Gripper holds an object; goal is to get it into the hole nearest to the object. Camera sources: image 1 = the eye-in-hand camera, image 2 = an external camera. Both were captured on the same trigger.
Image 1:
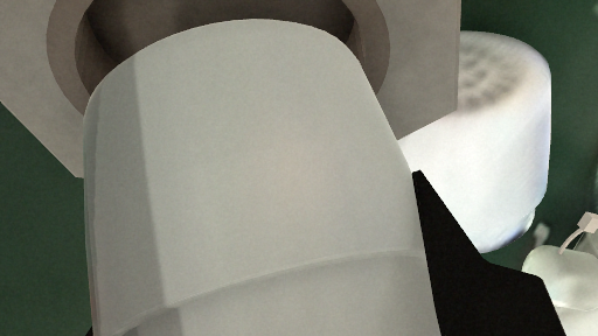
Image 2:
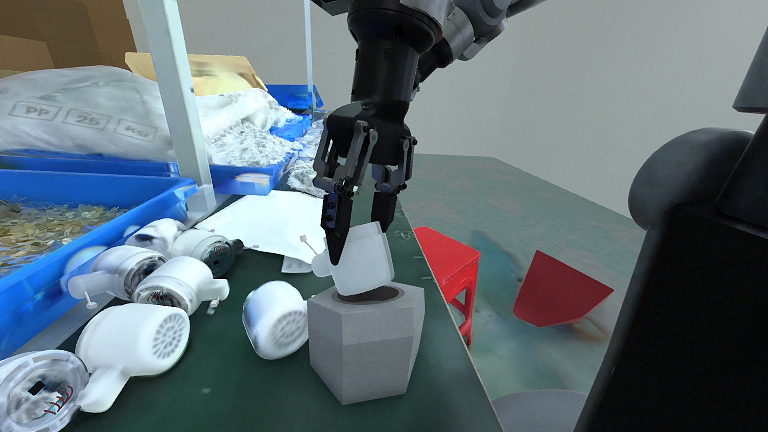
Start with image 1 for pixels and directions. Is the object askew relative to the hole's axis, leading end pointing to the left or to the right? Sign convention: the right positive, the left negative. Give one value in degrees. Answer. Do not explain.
-12

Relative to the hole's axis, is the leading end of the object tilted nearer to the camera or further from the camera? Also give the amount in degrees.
9° nearer

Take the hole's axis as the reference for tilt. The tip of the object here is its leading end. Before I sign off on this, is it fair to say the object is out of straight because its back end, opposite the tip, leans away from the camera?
Yes
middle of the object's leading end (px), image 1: (224, 96)
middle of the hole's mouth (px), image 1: (224, 72)
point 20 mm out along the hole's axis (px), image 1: (224, 152)
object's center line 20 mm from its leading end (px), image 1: (247, 187)
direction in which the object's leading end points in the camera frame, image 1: [-0.26, -0.89, 0.37]
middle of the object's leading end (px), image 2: (367, 286)
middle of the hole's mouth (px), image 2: (368, 293)
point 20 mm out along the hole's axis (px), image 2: (367, 271)
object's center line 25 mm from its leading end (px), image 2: (360, 260)
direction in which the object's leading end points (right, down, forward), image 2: [0.29, 0.96, -0.07]
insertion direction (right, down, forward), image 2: [0.04, 1.00, -0.01]
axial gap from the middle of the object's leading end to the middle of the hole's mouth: 6 mm
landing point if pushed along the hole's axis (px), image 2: (368, 293)
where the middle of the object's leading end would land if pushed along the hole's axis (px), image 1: (224, 72)
